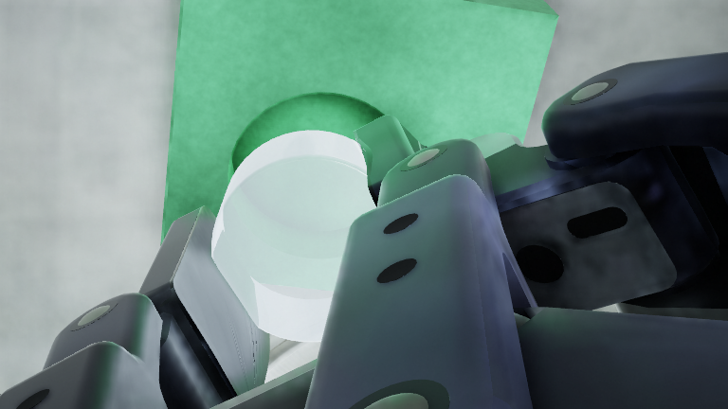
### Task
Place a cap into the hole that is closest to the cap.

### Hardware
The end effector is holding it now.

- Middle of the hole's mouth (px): (321, 179)
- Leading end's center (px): (312, 217)
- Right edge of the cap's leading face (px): (400, 212)
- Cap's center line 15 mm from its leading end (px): (312, 246)
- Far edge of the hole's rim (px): (325, 258)
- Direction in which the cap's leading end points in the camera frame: [-0.06, -0.28, 0.96]
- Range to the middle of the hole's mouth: 15.9 cm
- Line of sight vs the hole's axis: 26.0°
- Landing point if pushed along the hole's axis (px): (310, 178)
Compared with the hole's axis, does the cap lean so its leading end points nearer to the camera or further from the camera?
Further
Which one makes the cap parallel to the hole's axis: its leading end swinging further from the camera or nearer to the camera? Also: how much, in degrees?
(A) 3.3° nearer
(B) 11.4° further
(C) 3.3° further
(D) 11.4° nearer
D
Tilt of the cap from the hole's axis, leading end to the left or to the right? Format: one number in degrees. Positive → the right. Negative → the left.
0.6
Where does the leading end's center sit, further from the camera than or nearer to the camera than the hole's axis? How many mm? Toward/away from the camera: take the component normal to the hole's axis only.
Nearer, 0.2 mm
